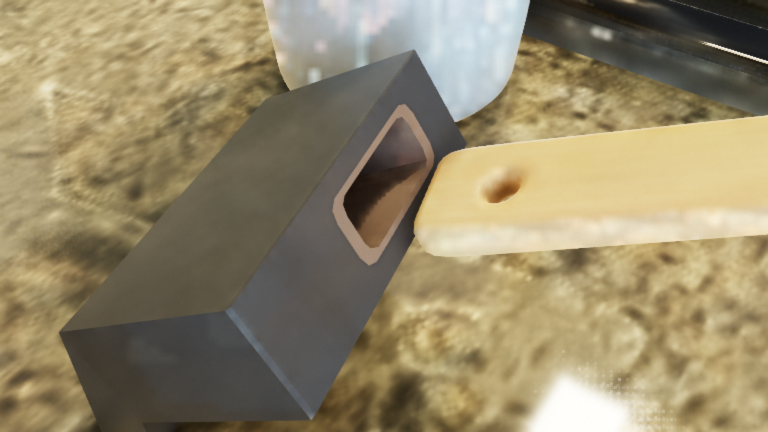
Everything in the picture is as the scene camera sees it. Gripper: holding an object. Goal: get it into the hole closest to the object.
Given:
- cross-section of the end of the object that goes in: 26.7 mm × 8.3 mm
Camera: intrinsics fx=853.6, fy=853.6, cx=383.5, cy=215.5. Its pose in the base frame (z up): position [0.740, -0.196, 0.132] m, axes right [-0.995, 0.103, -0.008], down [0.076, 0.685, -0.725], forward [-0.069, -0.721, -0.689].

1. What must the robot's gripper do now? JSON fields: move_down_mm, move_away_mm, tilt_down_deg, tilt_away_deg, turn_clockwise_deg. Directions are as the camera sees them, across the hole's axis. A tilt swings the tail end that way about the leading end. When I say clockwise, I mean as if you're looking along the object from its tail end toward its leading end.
{"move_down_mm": -6.6, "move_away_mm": -10.9, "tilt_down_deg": -6, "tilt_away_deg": -4, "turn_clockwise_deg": 7}
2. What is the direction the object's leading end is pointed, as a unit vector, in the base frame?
[0.80, -0.43, -0.42]
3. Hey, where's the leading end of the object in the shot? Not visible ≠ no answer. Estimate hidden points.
(430, 203)
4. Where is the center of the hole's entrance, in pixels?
(387, 180)
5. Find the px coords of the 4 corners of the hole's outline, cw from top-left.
(401, 111), (430, 161), (373, 256), (338, 203)
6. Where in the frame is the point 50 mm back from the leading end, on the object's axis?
(665, 182)
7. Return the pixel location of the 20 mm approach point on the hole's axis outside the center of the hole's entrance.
(469, 162)
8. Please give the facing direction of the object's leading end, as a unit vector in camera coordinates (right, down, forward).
[-0.84, 0.07, 0.54]
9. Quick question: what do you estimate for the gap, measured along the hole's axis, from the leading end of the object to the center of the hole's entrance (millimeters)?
2.1 mm
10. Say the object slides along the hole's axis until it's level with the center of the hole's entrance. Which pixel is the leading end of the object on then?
(423, 204)
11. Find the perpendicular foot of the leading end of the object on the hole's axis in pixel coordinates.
(395, 178)
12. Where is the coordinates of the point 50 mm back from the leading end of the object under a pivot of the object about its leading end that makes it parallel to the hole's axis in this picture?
(656, 158)
